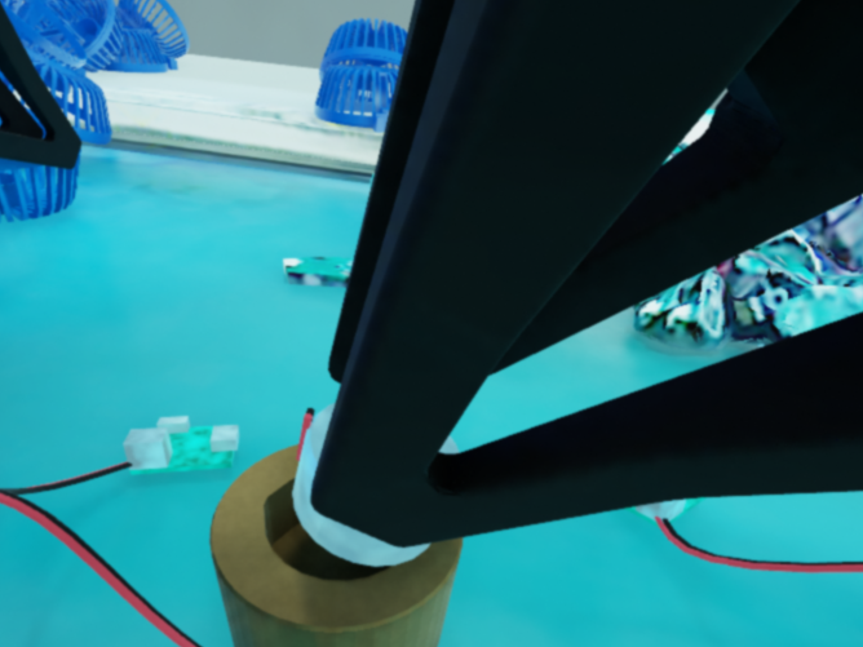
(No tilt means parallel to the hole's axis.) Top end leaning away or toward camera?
toward
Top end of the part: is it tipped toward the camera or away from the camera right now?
toward
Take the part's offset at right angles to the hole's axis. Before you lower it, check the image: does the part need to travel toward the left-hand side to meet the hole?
Yes
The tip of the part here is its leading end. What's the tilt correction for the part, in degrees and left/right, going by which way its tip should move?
12° right
